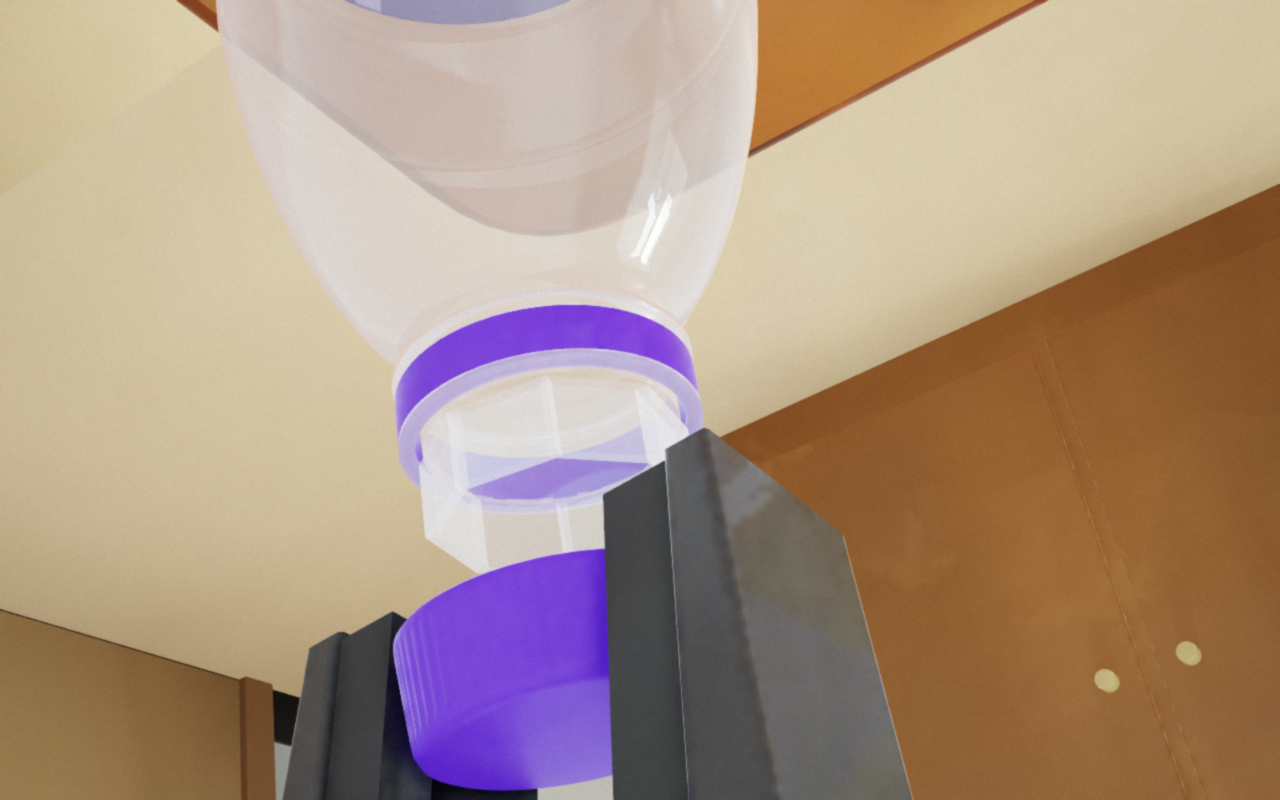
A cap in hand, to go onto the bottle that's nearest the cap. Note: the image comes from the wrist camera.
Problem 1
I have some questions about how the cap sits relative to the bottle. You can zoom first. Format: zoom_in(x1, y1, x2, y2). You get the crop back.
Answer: zoom_in(260, 170, 840, 750)
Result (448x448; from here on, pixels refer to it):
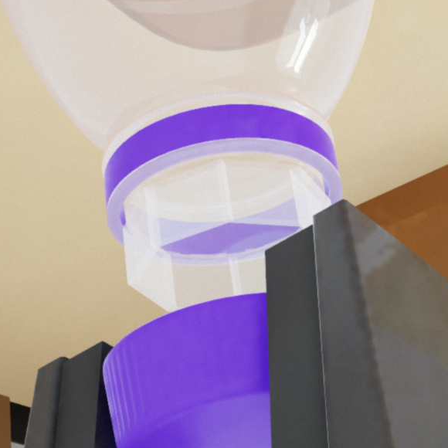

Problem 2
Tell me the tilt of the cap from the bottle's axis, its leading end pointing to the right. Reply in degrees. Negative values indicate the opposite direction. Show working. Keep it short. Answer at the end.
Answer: Leading end at (231, 349)
10 mm back along its center line: (245, 423)
If it were straight, that would be at (241, 423)
The difference has a component of 4.0 px to the right
At about 8.12 px/mm, that's 4.0 / 8.12 = 0.5 mm
Its back end leans asin(0.5 / 10) = 3° that way, so its leading end points to the left
Final answer: -3

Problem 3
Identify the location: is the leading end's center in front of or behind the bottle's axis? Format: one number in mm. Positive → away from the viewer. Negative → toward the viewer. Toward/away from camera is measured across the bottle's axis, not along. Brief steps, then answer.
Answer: Leading end at (231, 349), bottle at (234, 268)
Gap along the axis ≈ 8.8 mm
Pushed straight on, it lands at (222, 287)
Its miss has a component of 17.0 px away from the viewer
Scale that way ≈ 3.43 px/mm
Offset = 17.0 / 3.43 = 5.0 mm
Final answer: 5.0

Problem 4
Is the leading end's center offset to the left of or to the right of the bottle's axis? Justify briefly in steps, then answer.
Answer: Leading end at (231, 349), bottle at (234, 268)
Gap along the axis ≈ 8.8 mm
Pushed straight on, it lands at (222, 287)
Its miss has a component of 14.6 px to the left
Scale that way ≈ 7.71 px/mm
Offset = 14.6 / 7.71 = 1.9 mm
Final answer: Left

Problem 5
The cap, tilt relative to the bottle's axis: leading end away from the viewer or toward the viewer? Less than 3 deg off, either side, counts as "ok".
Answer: ok
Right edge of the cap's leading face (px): (355, 324)
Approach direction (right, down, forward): [-0.15, -0.85, 0.51]
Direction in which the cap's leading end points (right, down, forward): [-0.20, -0.85, 0.49]
